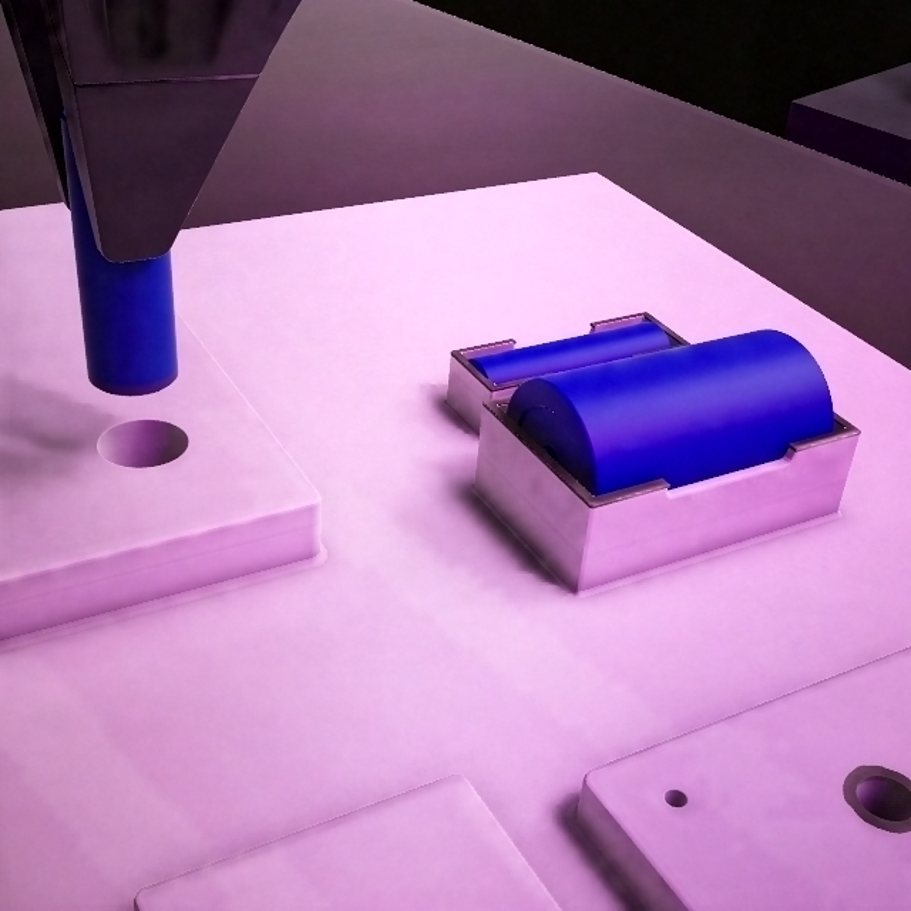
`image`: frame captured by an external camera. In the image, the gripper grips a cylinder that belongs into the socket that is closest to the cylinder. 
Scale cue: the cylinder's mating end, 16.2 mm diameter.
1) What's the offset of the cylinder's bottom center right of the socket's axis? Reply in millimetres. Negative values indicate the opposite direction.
-1
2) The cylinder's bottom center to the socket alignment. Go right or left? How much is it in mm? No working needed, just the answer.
1 mm right
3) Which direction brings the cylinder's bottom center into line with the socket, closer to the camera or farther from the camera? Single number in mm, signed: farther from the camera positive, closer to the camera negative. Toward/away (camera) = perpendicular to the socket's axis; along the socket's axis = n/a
3
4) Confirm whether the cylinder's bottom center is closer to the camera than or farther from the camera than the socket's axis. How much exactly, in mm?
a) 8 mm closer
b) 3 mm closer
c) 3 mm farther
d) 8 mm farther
b
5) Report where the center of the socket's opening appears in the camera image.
(143, 442)
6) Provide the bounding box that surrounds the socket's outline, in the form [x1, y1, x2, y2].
[97, 419, 187, 466]
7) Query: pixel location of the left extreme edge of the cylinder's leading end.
(87, 377)
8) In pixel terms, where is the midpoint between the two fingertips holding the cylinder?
(123, 234)
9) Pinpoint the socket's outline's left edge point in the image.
(97, 445)
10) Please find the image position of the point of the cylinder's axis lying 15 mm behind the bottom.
(128, 301)
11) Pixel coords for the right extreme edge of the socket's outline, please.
(188, 439)
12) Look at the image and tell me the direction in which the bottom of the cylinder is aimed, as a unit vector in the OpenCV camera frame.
[-0.07, 0.83, 0.55]
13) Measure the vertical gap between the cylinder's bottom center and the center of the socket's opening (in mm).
17
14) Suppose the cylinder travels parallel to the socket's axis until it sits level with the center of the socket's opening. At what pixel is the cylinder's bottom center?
(138, 452)
